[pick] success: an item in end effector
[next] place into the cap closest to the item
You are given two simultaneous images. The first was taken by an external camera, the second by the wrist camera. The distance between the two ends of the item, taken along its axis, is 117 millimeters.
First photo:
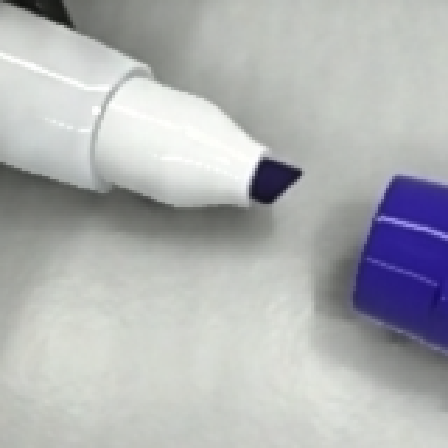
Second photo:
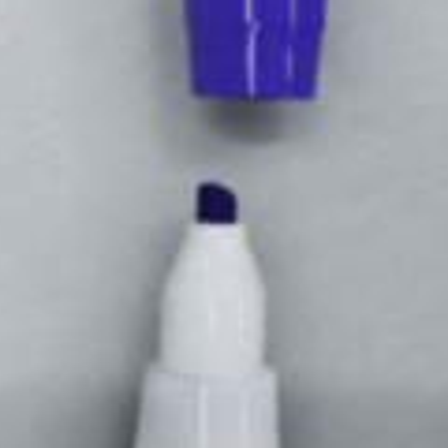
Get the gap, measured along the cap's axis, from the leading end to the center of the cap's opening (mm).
10 mm
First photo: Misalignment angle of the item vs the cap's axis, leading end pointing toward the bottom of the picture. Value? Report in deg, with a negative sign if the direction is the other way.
+1
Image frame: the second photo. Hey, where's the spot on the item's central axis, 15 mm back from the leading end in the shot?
(209, 312)
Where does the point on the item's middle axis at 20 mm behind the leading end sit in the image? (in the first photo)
(137, 125)
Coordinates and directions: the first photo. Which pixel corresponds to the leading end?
(300, 184)
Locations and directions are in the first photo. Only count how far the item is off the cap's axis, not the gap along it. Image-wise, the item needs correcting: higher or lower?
Lower
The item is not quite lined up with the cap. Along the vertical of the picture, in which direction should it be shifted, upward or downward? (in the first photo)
Downward
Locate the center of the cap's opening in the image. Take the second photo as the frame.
(252, 98)
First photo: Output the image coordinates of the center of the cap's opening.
(374, 242)
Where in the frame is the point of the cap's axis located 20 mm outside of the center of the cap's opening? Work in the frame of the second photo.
(248, 273)
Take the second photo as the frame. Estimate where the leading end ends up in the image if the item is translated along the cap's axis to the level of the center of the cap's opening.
(215, 97)
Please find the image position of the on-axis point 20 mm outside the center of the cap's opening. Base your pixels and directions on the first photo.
(195, 180)
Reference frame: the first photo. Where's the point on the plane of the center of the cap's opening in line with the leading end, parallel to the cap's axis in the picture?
(387, 212)
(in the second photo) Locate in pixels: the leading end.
(213, 182)
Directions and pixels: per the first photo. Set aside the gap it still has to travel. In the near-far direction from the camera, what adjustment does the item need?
Move it nearer the camera.
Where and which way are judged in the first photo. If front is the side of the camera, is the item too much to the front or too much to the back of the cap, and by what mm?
Too much to the back, 3 mm.
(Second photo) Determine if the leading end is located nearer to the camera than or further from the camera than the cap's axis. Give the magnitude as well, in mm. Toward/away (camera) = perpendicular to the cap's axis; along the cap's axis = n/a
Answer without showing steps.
0 mm
